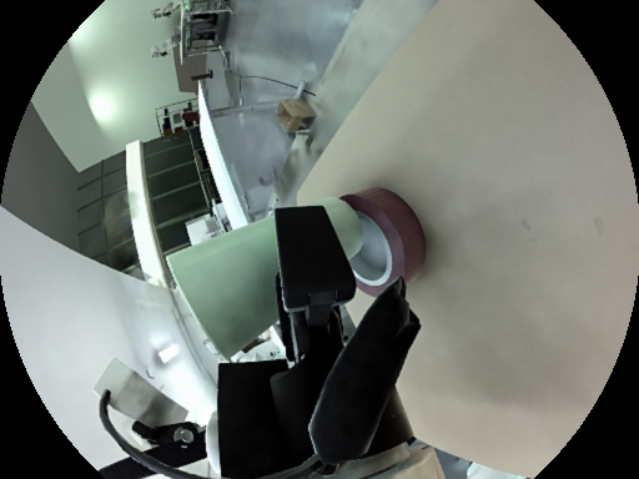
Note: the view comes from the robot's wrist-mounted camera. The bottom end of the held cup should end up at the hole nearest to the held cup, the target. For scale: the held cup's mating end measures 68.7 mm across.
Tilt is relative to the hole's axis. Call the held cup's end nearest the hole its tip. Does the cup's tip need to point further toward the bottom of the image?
Yes

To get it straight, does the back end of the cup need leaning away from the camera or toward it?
Away from the camera

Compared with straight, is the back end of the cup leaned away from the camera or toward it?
Toward the camera

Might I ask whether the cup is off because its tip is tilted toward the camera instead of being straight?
No

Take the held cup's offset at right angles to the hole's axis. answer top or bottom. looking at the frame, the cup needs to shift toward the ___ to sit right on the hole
bottom
